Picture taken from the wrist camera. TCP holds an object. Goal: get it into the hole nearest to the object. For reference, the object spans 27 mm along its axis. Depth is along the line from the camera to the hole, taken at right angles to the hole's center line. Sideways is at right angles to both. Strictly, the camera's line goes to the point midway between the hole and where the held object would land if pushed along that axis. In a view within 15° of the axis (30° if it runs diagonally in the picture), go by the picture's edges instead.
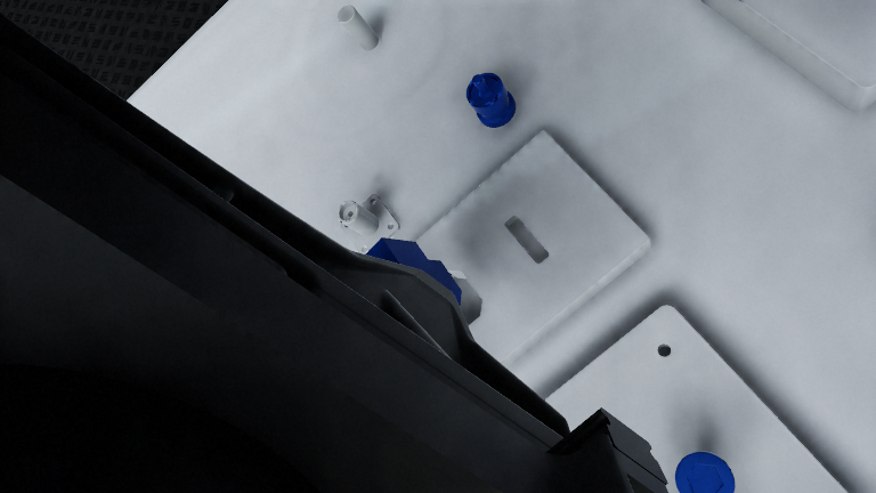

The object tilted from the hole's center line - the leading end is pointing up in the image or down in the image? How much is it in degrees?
up, 14.0°

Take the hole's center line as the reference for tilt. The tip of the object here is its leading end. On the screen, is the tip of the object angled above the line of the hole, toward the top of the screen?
Yes

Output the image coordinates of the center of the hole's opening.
[459, 295]

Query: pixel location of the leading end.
[441, 284]

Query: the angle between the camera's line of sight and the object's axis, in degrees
30.4°

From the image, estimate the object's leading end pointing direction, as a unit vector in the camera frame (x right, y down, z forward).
[0.51, 0.06, 0.86]

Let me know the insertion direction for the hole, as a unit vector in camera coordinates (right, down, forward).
[0.38, 0.27, 0.89]

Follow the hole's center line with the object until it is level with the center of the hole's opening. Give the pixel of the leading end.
[458, 295]

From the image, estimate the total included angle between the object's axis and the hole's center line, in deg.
14.1°
